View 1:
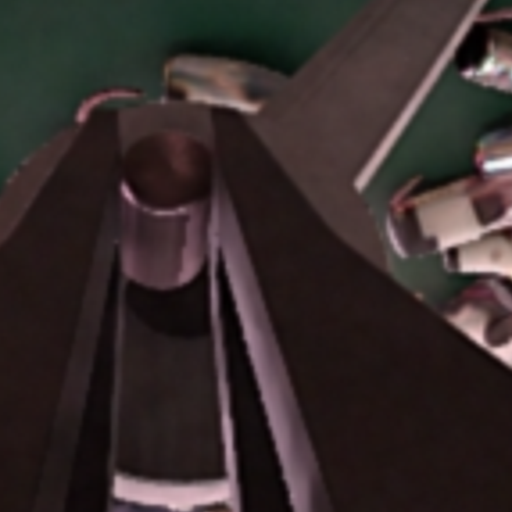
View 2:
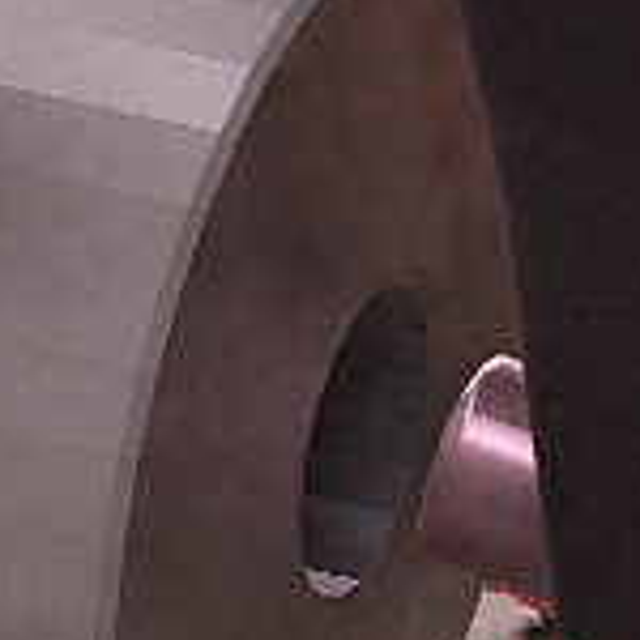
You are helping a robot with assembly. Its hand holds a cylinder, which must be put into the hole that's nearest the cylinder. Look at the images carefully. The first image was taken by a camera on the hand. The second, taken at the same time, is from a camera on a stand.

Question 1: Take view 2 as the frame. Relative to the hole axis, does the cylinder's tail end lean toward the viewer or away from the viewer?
Away

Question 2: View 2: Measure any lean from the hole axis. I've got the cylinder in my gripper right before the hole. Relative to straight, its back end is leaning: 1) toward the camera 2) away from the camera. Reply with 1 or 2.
2
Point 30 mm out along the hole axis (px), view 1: (207, 180)
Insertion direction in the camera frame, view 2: [-0.97, -0.22, 0.11]
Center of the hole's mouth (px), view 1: (185, 279)

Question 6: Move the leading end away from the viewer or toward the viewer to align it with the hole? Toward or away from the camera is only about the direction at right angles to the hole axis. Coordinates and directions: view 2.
Toward

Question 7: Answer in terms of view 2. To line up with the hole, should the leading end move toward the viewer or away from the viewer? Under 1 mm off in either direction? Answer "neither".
Toward
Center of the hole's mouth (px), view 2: (367, 440)

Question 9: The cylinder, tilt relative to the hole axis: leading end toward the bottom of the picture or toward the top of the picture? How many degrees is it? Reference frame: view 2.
6.9° up

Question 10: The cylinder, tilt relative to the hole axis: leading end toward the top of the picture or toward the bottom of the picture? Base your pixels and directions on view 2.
Up
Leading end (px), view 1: (160, 252)
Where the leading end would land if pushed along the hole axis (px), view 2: (395, 439)
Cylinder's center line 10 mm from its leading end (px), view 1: (165, 209)
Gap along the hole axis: 3.3 mm
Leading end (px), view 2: (457, 453)
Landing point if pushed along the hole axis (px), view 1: (159, 261)
